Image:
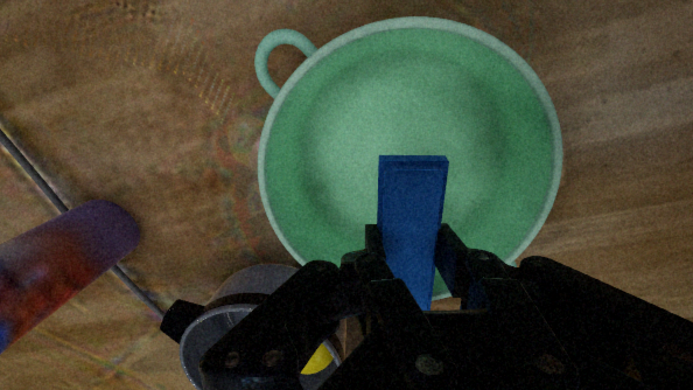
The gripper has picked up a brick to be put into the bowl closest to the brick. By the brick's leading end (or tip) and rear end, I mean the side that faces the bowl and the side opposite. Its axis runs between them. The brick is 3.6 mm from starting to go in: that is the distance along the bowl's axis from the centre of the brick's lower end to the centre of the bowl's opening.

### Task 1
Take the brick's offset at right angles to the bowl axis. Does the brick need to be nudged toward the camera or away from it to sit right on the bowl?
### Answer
Toward it

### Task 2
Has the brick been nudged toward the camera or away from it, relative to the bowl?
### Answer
Away from it

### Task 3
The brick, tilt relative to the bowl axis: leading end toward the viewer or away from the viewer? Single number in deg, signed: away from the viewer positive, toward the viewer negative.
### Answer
0

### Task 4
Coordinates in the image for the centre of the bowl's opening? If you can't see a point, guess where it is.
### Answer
[402, 190]

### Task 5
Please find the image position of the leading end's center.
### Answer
[405, 240]

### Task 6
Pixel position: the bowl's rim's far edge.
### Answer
[418, 299]

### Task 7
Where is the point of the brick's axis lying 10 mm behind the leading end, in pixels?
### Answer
[406, 250]

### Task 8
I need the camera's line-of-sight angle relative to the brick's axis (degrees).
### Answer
32

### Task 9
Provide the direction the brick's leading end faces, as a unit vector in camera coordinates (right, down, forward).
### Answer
[0.09, -0.44, 0.89]

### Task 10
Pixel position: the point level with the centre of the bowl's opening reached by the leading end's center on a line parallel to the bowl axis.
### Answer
[405, 236]

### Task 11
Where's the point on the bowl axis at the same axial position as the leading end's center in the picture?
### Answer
[402, 192]
